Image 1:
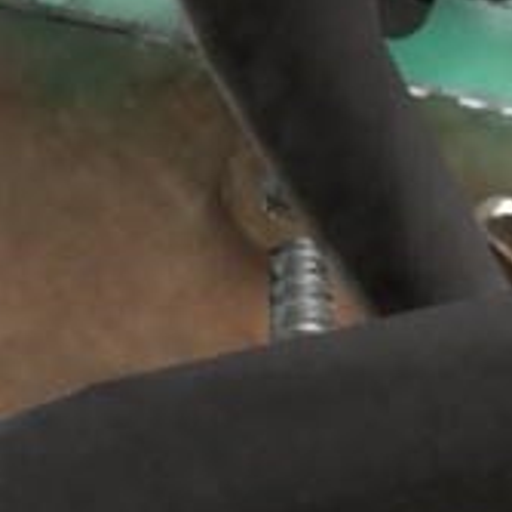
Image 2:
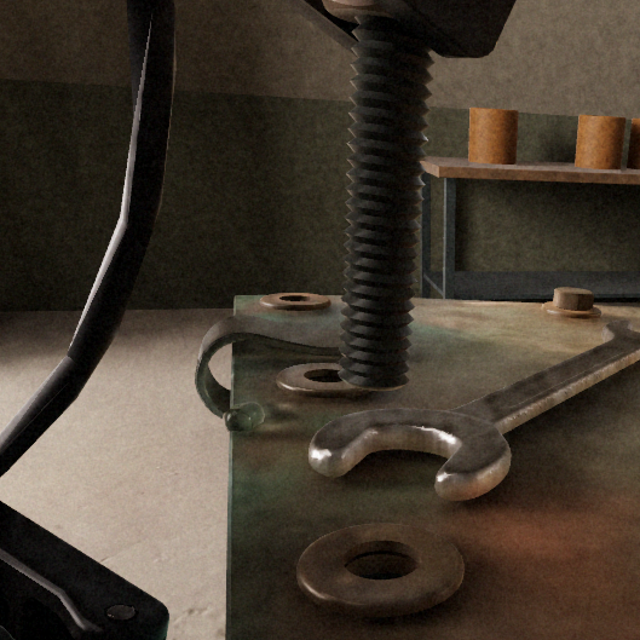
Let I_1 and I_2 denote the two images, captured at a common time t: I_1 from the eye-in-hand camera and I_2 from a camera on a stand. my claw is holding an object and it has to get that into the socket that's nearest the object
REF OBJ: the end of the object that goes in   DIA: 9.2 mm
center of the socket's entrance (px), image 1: [293, 194]
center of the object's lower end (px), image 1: [299, 261]
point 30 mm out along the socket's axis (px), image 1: [298, 281]
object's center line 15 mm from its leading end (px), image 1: [301, 317]
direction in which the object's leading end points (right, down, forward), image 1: [-0.02, -0.52, 0.86]
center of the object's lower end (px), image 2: [373, 382]
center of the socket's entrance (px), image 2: [382, 560]
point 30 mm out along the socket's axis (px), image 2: [386, 358]
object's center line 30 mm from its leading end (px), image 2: [389, 126]
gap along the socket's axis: 27 mm
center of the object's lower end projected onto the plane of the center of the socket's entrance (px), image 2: [370, 561]
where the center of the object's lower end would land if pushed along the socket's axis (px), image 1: [295, 185]
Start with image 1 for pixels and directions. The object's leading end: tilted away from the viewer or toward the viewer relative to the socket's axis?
toward
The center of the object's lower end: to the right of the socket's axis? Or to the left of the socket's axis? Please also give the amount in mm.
0 mm
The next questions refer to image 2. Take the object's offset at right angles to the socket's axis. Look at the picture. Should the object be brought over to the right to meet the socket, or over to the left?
right
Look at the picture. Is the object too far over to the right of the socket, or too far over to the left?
left
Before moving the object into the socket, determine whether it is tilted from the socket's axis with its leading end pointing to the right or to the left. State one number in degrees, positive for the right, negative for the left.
-2
